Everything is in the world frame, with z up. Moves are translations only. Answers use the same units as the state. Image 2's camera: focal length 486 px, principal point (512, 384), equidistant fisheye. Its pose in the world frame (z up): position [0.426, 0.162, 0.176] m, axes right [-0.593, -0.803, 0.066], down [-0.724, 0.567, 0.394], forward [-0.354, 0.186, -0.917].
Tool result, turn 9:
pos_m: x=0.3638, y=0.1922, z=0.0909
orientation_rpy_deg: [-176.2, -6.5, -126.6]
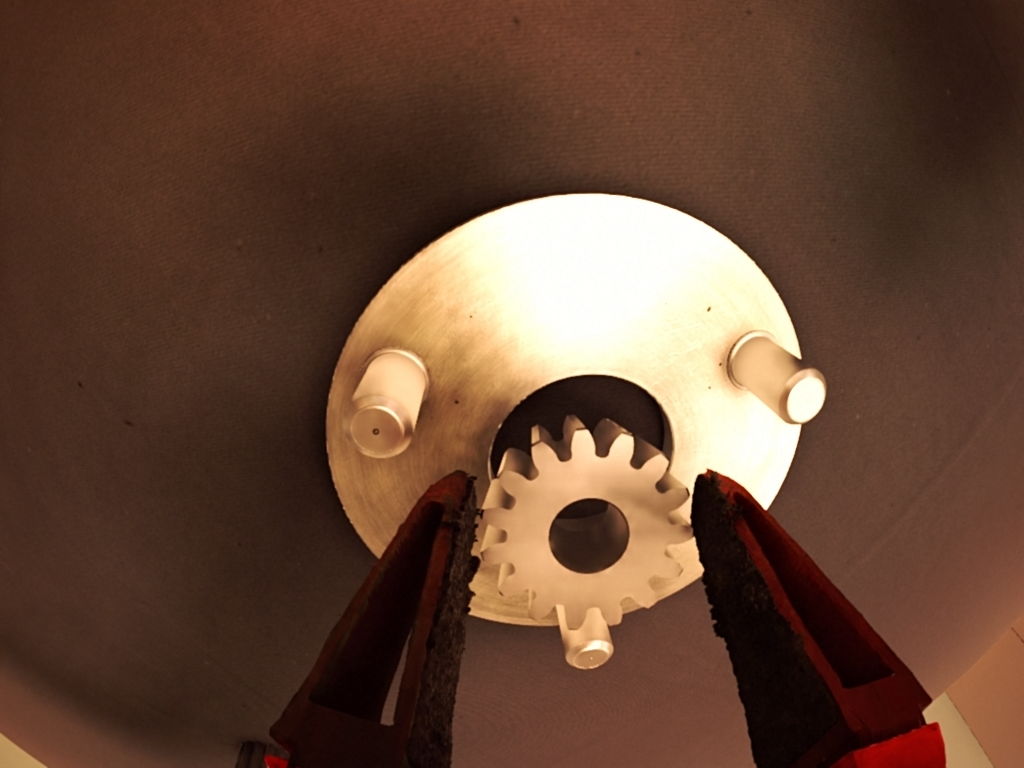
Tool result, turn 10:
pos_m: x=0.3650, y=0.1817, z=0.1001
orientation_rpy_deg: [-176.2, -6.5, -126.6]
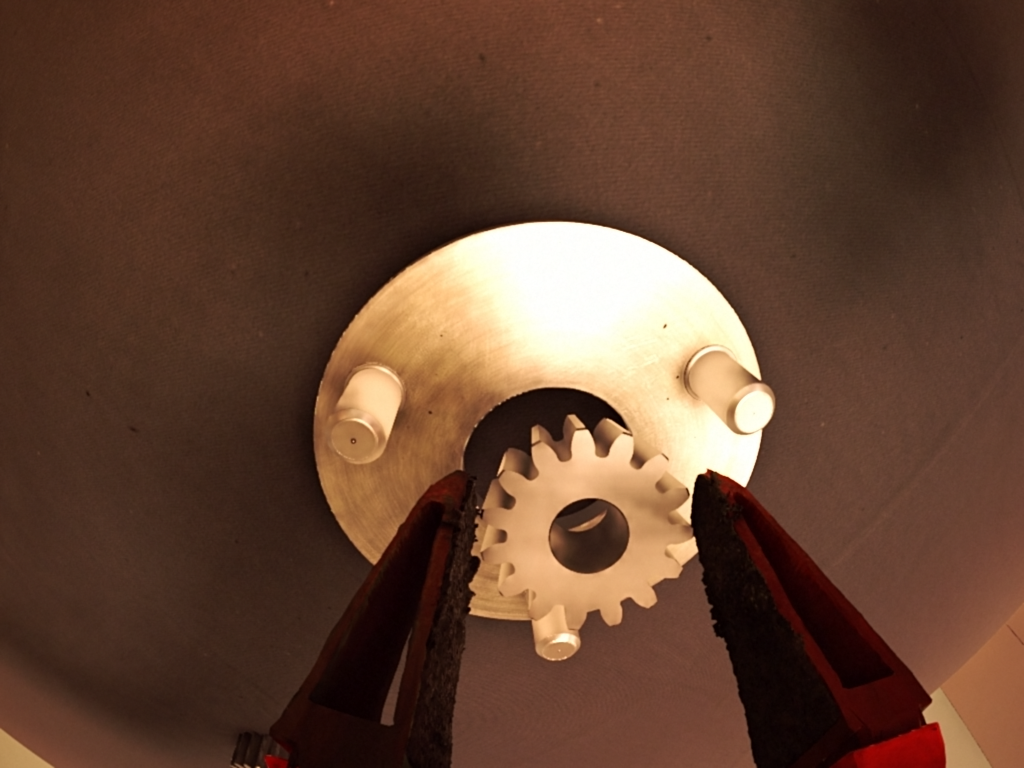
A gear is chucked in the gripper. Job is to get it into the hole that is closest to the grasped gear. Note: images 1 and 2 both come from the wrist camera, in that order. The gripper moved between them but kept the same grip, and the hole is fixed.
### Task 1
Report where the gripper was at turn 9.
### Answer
x=0.3638, y=0.1922, z=0.0909

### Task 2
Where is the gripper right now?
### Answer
x=0.3650, y=0.1817, z=0.1001
